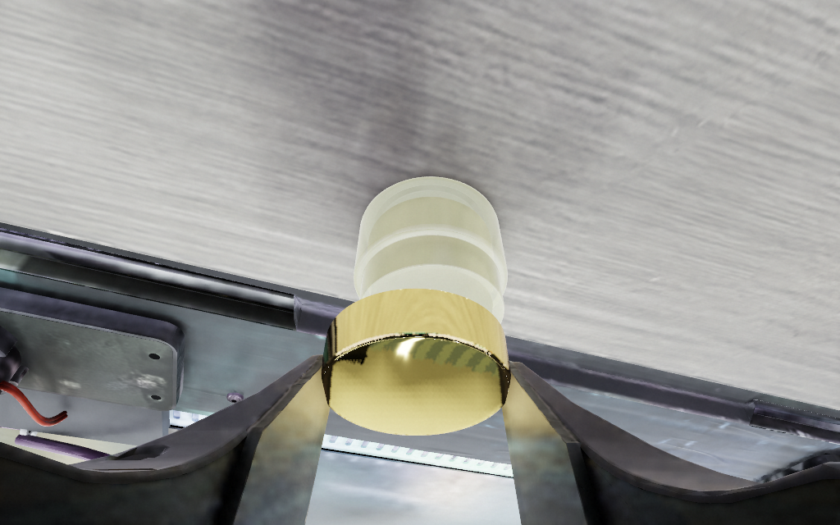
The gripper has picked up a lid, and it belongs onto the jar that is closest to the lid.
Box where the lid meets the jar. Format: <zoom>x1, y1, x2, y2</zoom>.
<zoom>260, 140, 580, 460</zoom>
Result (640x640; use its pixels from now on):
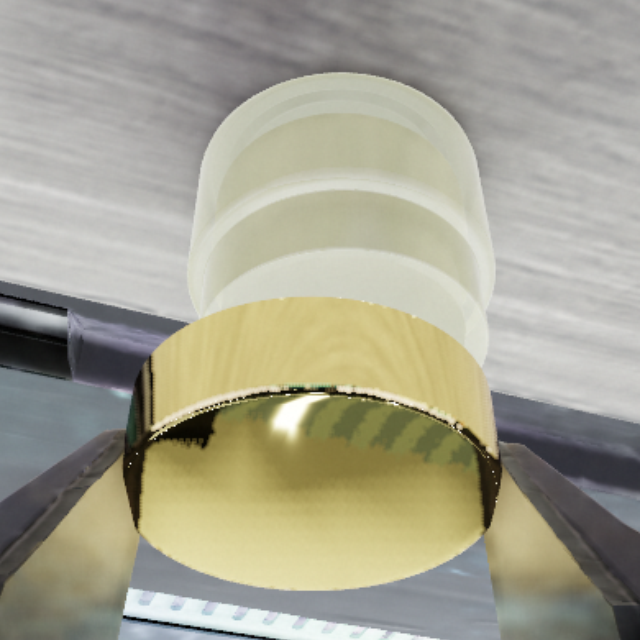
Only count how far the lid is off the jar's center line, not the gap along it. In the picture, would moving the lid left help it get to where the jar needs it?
No
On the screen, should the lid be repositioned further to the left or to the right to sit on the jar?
It should be repositioned further to the right.
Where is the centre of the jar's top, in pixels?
[342, 351]
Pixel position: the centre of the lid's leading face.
[311, 415]
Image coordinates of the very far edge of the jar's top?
[341, 434]
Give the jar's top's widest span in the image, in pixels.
292 px
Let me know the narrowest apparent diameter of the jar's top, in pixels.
185 px
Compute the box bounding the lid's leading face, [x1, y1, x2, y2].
[132, 296, 491, 506]
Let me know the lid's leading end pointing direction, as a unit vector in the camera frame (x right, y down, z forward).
[0.00, -0.70, 0.71]
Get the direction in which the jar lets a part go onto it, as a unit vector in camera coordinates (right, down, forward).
[0.00, -0.70, 0.71]
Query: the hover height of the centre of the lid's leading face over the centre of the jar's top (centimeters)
1.3 cm
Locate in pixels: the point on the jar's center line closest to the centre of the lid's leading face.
[344, 415]
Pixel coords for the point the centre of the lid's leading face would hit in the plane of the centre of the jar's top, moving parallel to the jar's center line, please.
[312, 351]
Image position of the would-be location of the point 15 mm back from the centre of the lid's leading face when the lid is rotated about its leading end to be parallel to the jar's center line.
[311, 502]
